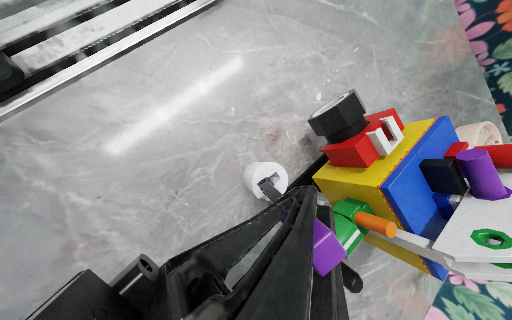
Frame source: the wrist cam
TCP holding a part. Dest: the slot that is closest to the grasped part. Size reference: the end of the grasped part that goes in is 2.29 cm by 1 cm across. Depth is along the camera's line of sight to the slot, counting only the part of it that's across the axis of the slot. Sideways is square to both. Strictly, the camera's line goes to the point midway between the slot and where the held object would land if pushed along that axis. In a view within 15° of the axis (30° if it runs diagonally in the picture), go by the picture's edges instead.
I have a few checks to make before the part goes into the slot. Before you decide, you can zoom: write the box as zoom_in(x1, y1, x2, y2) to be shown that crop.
zoom_in(200, 120, 300, 220)
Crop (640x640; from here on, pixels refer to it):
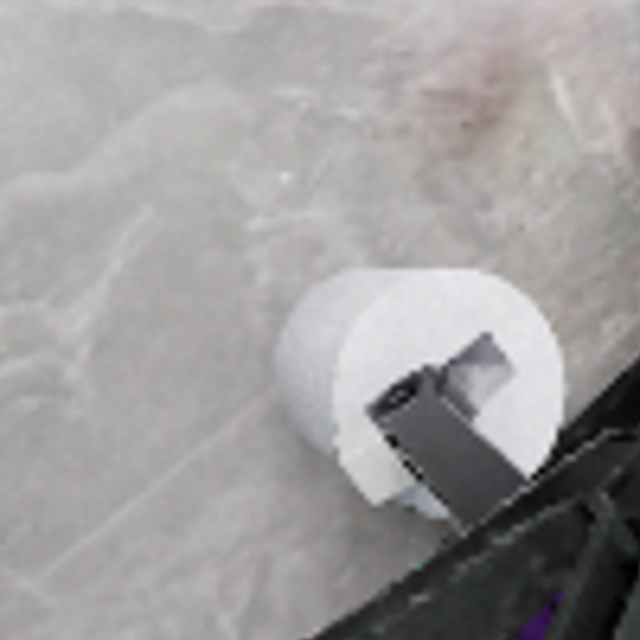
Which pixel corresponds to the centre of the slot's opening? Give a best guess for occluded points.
(455, 392)
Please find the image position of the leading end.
(395, 415)
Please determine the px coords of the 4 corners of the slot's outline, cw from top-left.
(388, 411), (486, 327), (519, 373), (423, 458)
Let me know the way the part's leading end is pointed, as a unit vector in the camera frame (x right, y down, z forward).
[-0.16, -0.08, 0.98]
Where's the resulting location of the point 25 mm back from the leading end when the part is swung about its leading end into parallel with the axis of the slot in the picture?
(450, 440)
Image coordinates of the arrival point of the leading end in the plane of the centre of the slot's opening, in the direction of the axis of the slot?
(392, 414)
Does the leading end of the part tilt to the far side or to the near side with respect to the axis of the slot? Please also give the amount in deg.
5 deg to the far side
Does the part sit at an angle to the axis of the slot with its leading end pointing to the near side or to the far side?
Far side
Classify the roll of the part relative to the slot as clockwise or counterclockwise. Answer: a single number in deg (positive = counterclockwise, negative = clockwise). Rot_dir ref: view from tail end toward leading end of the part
0
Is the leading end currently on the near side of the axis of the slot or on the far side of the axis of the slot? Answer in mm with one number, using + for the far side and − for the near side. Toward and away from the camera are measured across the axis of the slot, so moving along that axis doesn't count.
-10
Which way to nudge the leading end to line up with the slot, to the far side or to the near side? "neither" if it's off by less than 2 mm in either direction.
Far side
